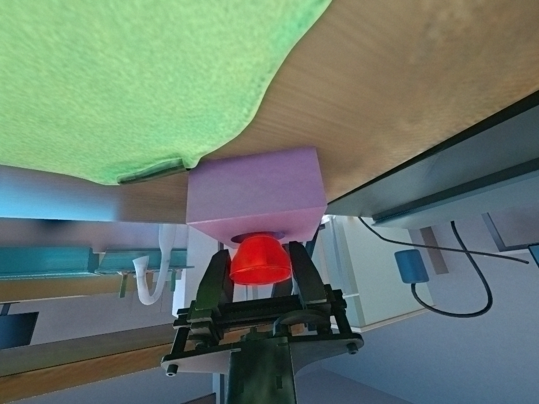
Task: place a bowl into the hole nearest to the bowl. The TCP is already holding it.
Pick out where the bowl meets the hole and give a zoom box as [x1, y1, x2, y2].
[210, 210, 310, 310]
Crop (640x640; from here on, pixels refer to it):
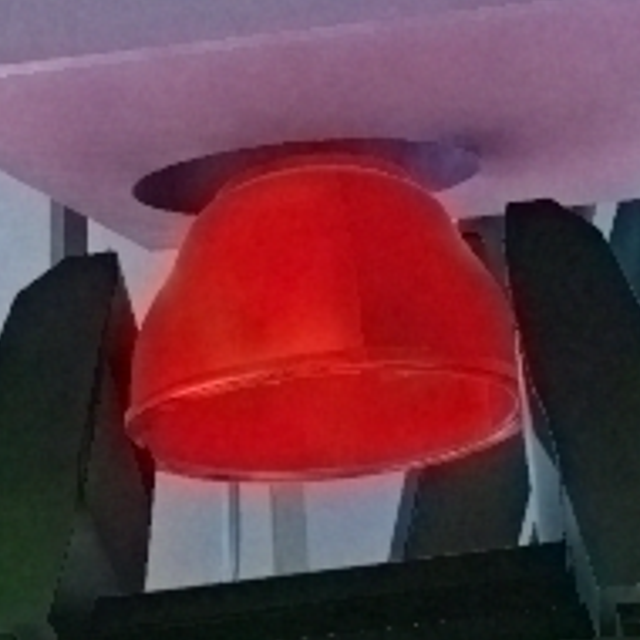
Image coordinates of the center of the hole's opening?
[308, 182]
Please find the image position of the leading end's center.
[315, 197]
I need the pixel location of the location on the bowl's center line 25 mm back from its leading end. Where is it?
[329, 399]
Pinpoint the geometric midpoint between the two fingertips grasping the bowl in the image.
[320, 296]
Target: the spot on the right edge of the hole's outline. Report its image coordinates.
[481, 168]
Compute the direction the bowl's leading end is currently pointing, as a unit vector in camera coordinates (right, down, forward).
[-0.09, -0.82, 0.57]
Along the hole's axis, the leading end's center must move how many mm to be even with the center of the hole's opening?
2.7 mm
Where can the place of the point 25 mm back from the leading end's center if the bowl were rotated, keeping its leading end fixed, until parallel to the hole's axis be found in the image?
[330, 407]
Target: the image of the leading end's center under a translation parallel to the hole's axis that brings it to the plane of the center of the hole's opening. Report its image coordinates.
[313, 176]
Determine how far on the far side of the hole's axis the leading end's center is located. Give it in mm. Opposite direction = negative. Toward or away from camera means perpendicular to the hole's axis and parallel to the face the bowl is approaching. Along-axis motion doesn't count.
-3.4
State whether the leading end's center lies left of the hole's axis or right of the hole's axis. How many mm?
right, 0.7 mm
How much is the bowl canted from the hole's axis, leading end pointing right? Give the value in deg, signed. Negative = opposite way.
0
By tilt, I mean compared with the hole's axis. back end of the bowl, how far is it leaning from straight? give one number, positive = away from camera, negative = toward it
-13°
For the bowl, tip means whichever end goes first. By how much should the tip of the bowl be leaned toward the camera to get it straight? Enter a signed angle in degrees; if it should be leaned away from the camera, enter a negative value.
13°
